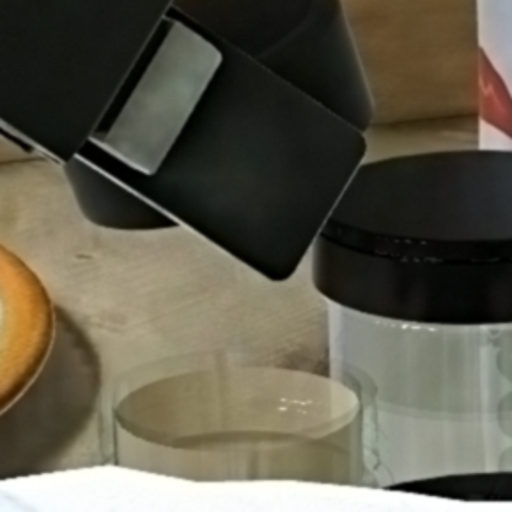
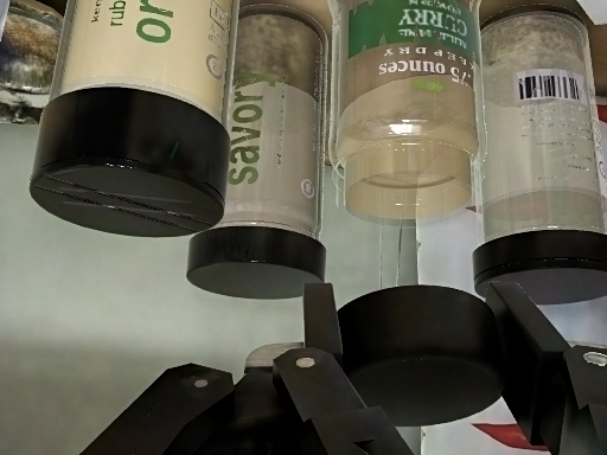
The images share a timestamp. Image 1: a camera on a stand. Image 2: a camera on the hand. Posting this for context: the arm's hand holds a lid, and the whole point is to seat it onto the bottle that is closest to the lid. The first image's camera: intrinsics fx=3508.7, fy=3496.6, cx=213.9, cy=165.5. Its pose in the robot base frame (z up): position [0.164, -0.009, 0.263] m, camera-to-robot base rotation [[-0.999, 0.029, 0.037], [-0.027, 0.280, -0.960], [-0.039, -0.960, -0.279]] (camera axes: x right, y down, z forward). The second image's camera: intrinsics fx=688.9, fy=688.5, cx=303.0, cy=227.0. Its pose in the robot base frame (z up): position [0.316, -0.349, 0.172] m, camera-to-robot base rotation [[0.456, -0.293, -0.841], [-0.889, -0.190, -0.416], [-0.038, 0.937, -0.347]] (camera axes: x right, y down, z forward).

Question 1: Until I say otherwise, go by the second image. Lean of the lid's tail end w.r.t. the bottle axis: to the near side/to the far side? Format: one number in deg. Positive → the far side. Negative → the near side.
-17
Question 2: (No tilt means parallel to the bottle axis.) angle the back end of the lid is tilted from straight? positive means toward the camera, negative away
+17°
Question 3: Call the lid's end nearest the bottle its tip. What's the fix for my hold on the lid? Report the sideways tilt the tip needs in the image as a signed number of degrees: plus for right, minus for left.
5°
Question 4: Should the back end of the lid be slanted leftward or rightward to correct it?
It should be slanted leftward.
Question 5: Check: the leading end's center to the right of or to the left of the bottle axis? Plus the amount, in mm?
0.0 mm
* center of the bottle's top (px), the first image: (236, 394)
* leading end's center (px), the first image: (226, 154)
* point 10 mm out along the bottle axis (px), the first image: (234, 322)
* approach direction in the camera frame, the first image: [0.04, 0.96, 0.28]
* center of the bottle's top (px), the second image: (407, 204)
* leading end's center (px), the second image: (409, 329)
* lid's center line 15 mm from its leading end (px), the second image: (416, 387)
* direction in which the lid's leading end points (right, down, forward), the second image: [0.00, -0.79, 0.62]
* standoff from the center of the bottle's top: 33.1 mm
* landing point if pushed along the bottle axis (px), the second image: (407, 203)
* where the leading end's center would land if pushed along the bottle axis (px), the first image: (235, 394)
